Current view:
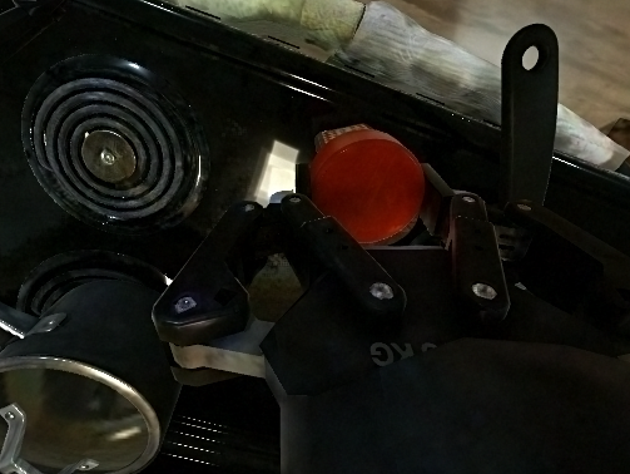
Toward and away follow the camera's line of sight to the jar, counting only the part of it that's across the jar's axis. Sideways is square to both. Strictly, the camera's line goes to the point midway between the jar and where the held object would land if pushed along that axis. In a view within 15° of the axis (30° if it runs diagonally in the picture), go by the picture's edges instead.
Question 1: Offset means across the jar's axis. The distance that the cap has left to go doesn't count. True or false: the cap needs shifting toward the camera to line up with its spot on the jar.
False

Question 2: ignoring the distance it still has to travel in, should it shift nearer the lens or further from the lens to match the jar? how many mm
further from the lens, 25.8 mm

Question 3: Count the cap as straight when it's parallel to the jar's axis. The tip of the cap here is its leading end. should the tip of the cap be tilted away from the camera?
yes
